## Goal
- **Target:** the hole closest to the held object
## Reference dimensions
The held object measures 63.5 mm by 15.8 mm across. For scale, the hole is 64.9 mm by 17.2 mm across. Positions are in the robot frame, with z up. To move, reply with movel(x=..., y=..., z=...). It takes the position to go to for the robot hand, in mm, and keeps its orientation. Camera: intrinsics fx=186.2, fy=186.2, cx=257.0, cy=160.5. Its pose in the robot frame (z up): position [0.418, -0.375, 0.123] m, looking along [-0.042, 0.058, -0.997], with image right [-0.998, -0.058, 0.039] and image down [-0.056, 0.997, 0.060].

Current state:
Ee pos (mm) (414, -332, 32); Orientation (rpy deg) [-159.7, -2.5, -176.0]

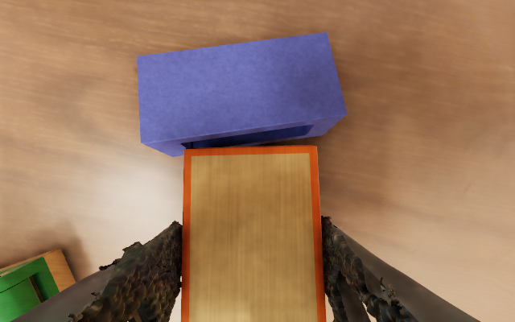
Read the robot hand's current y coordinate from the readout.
-332
